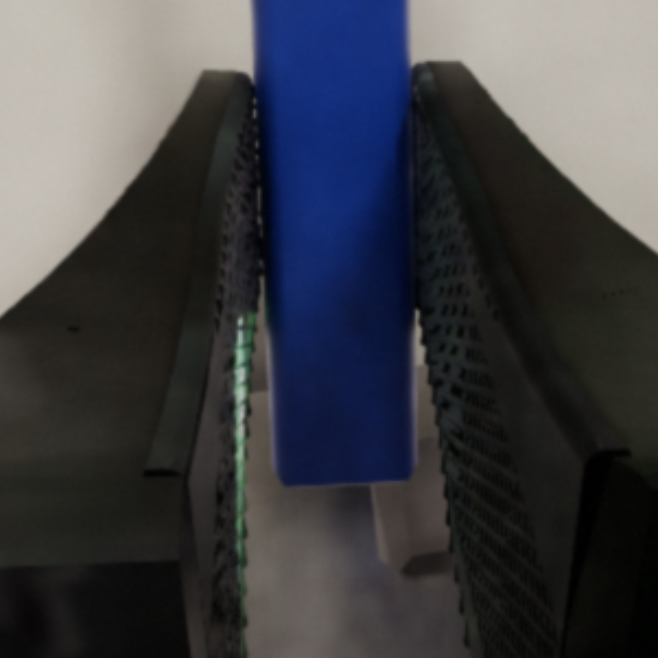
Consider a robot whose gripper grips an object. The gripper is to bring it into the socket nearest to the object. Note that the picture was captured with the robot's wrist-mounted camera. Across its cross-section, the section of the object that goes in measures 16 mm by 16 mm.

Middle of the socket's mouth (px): (449, 498)
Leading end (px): (342, 453)
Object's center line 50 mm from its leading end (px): (328, 35)
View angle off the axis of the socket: 39°
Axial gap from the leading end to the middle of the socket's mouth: 0.0033 m
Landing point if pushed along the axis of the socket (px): (346, 474)

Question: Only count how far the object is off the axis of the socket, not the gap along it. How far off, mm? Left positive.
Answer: 10.9 mm

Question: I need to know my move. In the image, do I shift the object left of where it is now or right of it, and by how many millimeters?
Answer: Right of it, 10.9 mm

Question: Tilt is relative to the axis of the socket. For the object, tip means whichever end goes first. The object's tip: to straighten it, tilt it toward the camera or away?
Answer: Away, by 12°.

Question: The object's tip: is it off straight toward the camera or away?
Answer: Toward, by 12°.

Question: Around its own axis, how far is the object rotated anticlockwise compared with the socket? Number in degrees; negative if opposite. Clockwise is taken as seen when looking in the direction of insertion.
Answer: 2

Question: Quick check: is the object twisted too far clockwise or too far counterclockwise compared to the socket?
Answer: counterclockwise

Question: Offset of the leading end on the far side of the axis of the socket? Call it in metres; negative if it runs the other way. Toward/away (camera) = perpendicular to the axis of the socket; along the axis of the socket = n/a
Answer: 0.0061

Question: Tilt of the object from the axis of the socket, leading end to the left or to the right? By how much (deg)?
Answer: Left, 10°

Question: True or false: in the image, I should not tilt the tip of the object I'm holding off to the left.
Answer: True
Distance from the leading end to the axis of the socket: 0.0125 m
